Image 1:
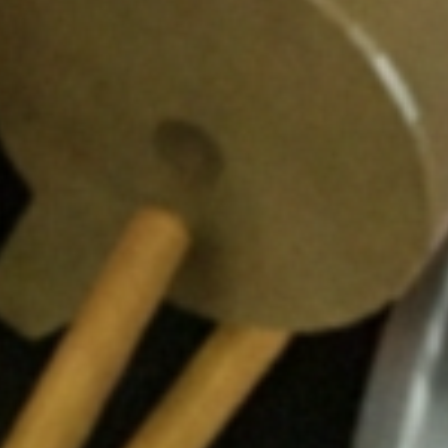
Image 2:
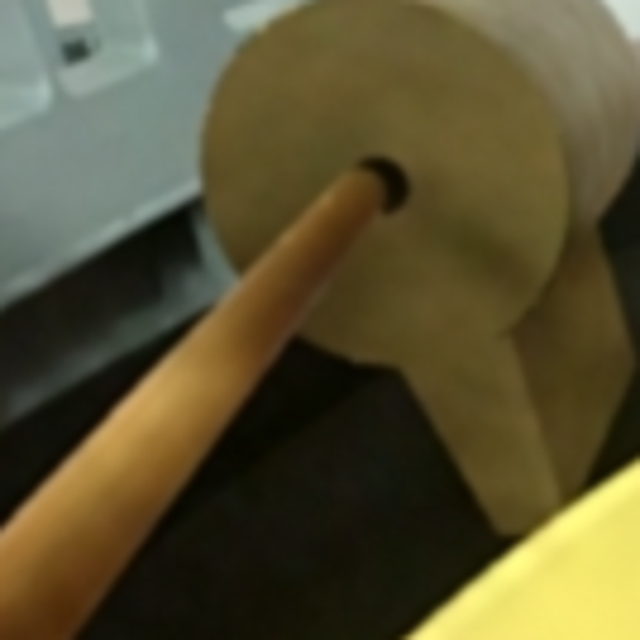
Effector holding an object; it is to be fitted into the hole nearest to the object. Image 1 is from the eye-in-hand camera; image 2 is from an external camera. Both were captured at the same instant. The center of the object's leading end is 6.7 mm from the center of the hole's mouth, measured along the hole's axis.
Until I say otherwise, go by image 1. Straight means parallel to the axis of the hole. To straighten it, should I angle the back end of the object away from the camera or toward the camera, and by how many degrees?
Toward the camera, 6 degrees
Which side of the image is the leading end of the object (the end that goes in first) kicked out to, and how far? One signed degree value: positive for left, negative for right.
6°
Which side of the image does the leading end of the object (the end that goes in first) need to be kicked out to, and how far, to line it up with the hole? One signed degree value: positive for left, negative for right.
-6°
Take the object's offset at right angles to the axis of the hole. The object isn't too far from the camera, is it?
No, it isn't.
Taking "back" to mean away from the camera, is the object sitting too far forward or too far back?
too far forward
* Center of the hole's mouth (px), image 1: x=188, y=152
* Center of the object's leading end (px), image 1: x=166, y=220
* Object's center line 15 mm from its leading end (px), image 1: x=82, y=374
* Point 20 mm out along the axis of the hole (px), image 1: x=64, y=336
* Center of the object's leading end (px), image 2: x=363, y=189
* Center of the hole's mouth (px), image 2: x=379, y=185
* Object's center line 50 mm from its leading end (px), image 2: x=166, y=426
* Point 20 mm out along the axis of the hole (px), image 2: x=300, y=245
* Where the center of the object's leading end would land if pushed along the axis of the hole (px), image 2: x=387, y=172
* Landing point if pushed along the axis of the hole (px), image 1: x=208, y=158
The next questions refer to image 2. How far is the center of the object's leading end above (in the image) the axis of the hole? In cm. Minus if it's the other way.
0.17
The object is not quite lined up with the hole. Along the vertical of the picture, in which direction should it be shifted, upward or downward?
Downward
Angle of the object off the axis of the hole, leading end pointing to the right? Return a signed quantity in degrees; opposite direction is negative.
-8
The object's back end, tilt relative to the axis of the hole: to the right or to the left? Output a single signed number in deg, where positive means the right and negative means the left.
8
